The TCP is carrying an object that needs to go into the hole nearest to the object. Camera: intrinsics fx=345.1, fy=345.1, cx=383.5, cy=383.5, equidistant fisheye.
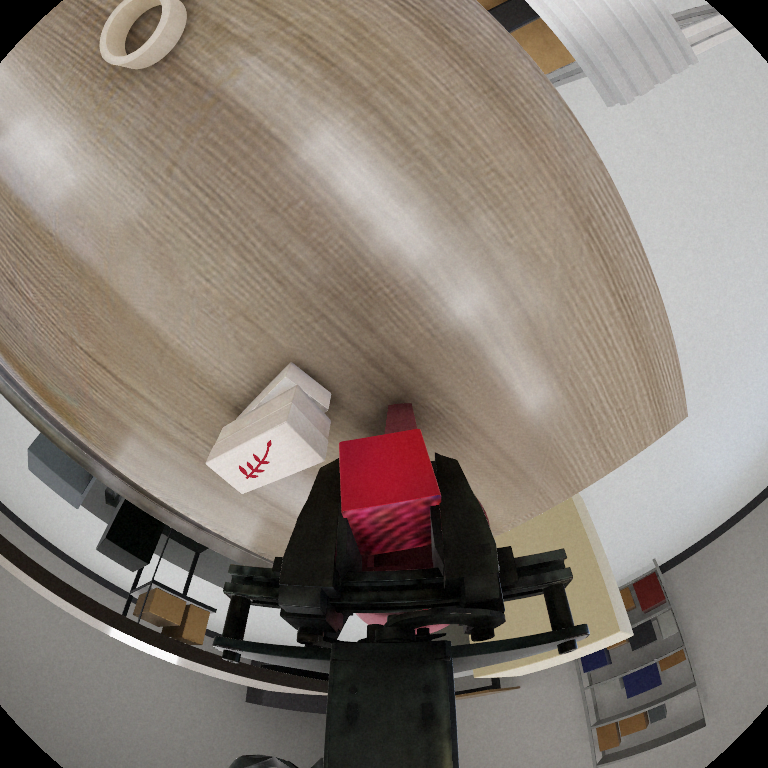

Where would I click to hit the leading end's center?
[393, 517]

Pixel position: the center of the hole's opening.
[405, 531]

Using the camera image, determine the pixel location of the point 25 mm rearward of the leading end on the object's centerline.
[386, 473]

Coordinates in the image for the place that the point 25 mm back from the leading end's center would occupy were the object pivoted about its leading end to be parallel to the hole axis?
[386, 474]

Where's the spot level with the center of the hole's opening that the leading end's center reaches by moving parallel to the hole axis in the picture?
[396, 533]

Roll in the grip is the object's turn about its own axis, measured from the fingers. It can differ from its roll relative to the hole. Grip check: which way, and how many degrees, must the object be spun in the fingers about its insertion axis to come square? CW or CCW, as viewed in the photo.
CW 8°

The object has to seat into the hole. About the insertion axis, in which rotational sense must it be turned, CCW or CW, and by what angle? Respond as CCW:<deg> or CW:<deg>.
CW:8

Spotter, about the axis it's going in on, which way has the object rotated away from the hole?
Counterclockwise

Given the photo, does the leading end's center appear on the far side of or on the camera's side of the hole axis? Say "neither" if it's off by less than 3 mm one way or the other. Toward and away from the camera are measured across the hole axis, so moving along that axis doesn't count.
neither
